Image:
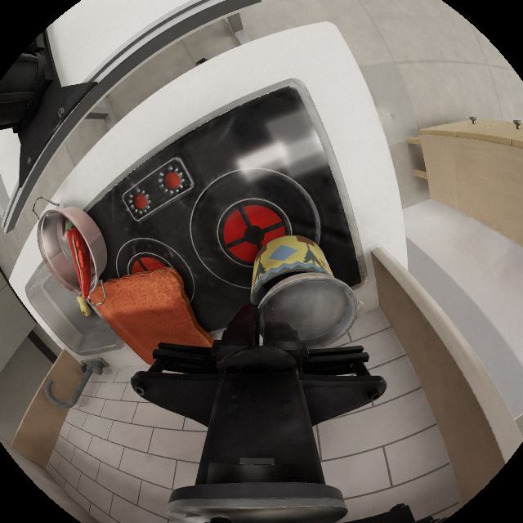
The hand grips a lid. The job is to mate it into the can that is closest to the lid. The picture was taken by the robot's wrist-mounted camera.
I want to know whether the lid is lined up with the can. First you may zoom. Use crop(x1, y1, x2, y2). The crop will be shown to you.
crop(190, 220, 390, 420)
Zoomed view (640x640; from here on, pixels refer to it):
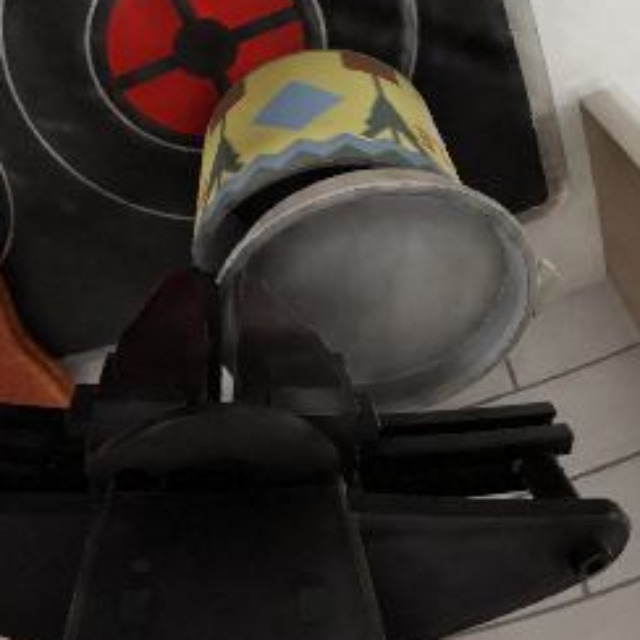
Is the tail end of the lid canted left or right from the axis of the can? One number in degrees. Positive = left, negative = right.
-0.9
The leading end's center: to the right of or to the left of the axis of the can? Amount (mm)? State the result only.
6.3 mm right
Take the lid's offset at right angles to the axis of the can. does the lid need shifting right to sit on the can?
no
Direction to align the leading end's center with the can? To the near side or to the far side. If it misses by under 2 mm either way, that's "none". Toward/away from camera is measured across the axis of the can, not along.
Far side
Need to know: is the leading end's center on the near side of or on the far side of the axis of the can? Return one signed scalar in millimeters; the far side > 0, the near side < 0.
-2.9
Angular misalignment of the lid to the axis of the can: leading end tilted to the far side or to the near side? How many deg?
0.5° to the near side
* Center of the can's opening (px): [339, 283]
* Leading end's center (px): [371, 287]
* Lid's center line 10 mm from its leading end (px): [378, 322]
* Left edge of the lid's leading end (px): [230, 312]
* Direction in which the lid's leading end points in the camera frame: [0.01, -0.50, 0.87]
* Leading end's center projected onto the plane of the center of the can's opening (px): [367, 268]
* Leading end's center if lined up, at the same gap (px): [342, 303]
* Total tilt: 1.0°
